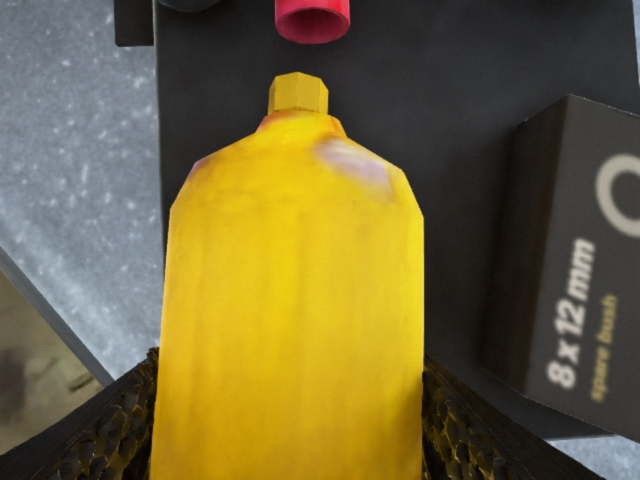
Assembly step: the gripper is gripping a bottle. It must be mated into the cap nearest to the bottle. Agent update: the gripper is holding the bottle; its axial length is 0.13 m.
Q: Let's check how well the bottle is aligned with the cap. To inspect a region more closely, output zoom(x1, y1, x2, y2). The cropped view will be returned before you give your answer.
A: zoom(40, 0, 420, 380)
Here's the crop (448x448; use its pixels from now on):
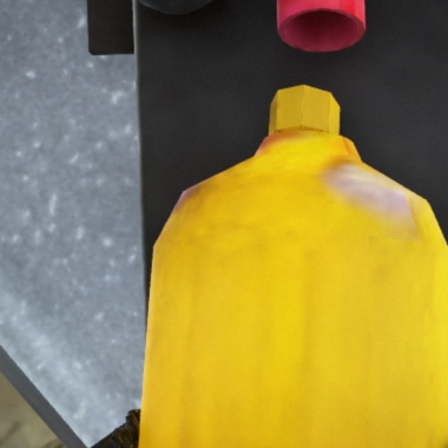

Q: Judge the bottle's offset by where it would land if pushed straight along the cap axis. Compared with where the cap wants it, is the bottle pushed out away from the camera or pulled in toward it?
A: Pulled in

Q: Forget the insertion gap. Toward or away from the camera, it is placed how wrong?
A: Too much toward the camera

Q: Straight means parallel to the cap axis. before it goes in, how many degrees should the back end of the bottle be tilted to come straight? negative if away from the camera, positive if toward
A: -12°

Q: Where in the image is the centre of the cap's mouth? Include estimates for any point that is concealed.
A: (321, 31)

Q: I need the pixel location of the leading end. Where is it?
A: (305, 105)

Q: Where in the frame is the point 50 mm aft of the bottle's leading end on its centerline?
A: (294, 331)

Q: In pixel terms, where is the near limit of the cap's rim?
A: (322, 9)

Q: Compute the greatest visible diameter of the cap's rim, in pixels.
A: 74 px

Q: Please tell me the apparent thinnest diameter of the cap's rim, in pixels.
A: 39 px

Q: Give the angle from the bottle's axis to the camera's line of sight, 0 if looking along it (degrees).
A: 59 degrees

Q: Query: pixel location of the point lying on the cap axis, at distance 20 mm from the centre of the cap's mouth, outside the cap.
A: (322, 120)

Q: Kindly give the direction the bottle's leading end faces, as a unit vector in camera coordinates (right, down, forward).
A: [0.04, -0.99, 0.16]

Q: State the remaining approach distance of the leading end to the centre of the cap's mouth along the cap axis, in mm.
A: 17.7 mm

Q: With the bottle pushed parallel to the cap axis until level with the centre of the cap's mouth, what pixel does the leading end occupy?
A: (304, 24)

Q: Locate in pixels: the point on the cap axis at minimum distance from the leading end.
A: (321, 110)
